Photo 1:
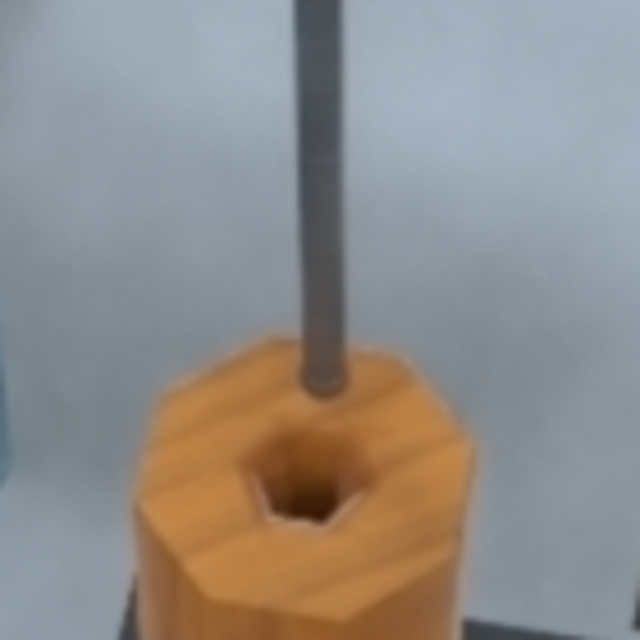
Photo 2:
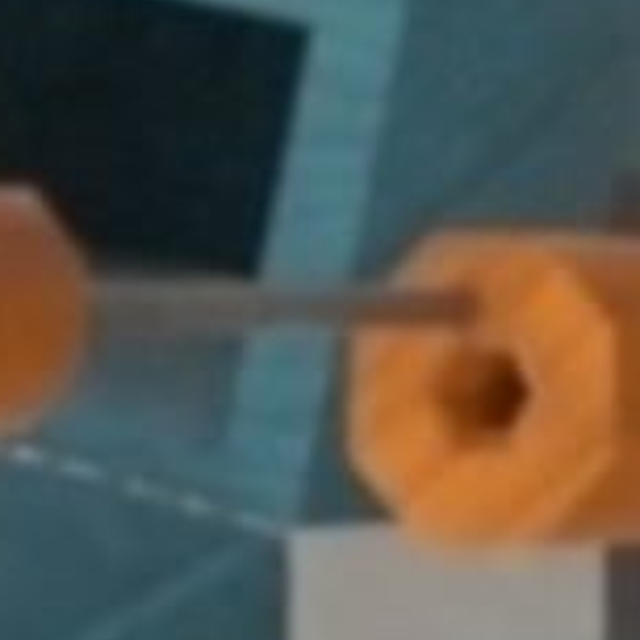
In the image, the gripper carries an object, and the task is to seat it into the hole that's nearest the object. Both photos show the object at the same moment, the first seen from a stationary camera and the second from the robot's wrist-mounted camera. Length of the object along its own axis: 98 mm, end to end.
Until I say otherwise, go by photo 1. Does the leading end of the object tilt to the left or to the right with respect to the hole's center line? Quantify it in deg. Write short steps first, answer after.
Leading end at [324, 389]
30 mm back along its center line: [320, 101]
If it were straight, that would be at [333, 97]
The difference has a component of 13.4 px to the left
At about 16.76 px/mm, that's 13.4 / 16.76 = 0.8 mm
Its tail end leans asin(0.8 / 30) = 2° that way, so its leading end points to the right
=> right, 2°
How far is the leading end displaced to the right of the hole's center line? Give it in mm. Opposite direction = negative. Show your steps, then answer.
Leading end at [324, 389], hole at [306, 472]
Gap along the axis ≈ 1.3 mm
Pushed straight in, it lands at [324, 400]
Its miss has a component of 16.3 px to the right
Scale that way ≈ 14.82 px/mm
Offset = 16.3 / 14.82 = 1.1 mm
=> 1.1
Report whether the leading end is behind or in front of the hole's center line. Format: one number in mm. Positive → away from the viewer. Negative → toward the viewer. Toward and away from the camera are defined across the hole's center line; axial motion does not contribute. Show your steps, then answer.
Photo 1: leading end at [324, 389], hole at [306, 472]
Photo 2: leading end at [473, 306], hole at [480, 392]
Let g be the gap along the axis, d the offset away from photo 1's camera, and s the offset to the right in photo 1
s ≈ 1.1 mm
In photo 1 it looks 5.6 mm out along the axis: 0.56 g + 0.83 d = 5.6
In photo 2 it looks -6.0 mm across the axis (down is positive): -0.99 d - 0.15 s = -6.0
Solving: g = 1.3 mm, d = 5.9 mm
=> 5.9
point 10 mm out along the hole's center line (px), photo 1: [308, 385]
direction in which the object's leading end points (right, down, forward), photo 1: [0.00, 0.48, 0.88]
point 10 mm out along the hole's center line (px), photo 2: [399, 393]
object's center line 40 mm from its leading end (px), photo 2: [91, 310]
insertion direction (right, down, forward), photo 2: [0.37, 0.09, 0.92]
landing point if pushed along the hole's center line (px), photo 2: [483, 307]
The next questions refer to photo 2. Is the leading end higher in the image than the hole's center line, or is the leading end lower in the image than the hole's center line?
higher
